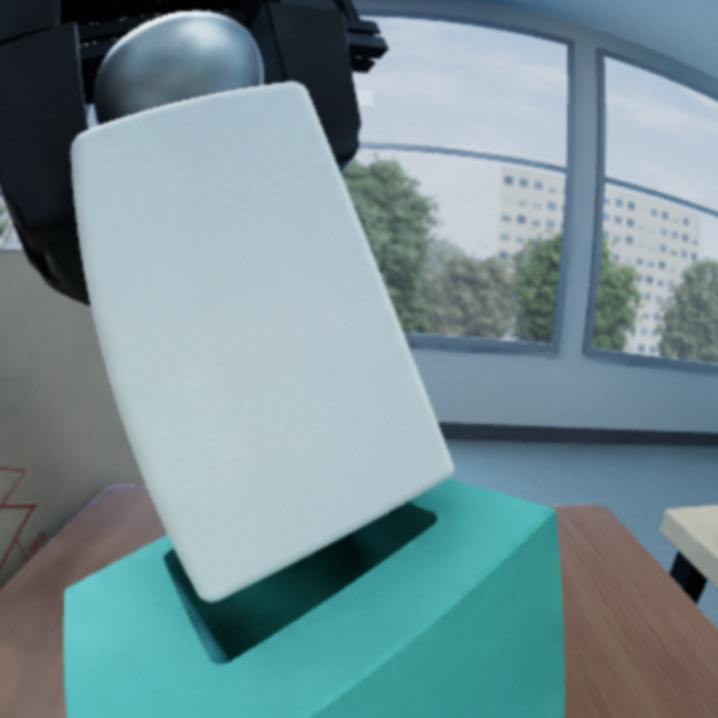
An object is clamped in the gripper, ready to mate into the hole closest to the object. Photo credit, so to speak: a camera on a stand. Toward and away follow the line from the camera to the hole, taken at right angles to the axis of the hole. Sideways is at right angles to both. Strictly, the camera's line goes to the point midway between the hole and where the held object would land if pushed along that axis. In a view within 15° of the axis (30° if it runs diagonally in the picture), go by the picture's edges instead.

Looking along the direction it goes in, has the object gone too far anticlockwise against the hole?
No
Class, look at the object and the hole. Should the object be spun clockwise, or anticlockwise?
anticlockwise
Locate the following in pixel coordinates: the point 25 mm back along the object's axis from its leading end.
(239, 341)
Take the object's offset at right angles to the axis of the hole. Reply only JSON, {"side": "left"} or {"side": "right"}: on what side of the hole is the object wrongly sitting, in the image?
{"side": "right"}
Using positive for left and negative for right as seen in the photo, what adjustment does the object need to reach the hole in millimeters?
+6 mm
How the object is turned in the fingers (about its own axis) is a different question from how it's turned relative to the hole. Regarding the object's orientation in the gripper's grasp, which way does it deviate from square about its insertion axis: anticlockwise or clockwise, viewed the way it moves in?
Clockwise
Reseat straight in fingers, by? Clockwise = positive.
-9.0°
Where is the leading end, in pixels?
(300, 496)
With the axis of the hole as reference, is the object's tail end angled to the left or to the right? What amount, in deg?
2.0° left
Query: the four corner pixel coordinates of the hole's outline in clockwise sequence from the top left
(161, 554), (323, 467), (444, 516), (215, 670)
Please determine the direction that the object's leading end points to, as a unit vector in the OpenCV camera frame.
[0.26, 0.91, 0.33]
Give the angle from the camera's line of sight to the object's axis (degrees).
66.1
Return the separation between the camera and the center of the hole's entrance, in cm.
7.1 cm
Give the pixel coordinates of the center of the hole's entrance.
(282, 542)
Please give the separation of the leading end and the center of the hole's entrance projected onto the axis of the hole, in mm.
6
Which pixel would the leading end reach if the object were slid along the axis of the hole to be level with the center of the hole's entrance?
(314, 529)
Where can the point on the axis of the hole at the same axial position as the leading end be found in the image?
(267, 509)
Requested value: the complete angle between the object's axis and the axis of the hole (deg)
2.3
